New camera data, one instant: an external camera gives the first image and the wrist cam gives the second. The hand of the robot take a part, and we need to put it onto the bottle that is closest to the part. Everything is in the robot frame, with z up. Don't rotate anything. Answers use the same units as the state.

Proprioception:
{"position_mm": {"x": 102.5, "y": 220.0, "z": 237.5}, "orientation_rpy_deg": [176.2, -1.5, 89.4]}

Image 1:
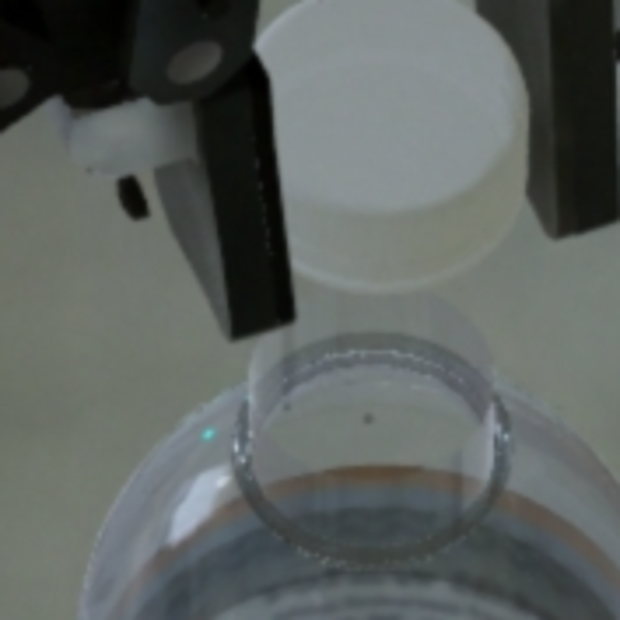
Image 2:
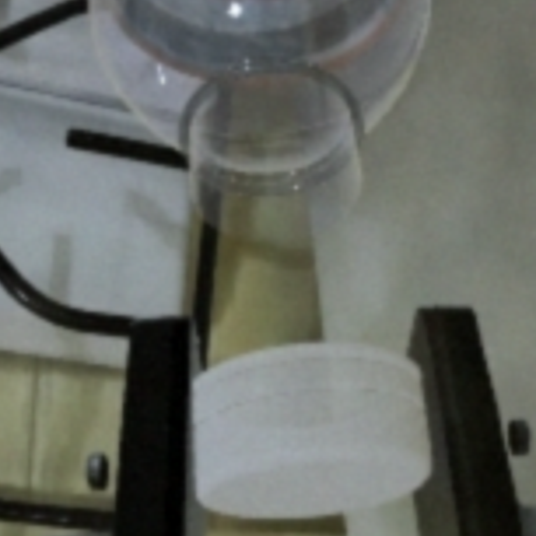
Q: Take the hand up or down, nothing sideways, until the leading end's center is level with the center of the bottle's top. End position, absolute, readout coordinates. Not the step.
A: {"x": 102.5, "y": 220.0, "z": 194.1}

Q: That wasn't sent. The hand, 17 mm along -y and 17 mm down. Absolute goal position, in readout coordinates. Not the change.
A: {"x": 102.5, "y": 203.0, "z": 220.5}

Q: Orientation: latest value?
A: [176.2, -1.5, 89.4]
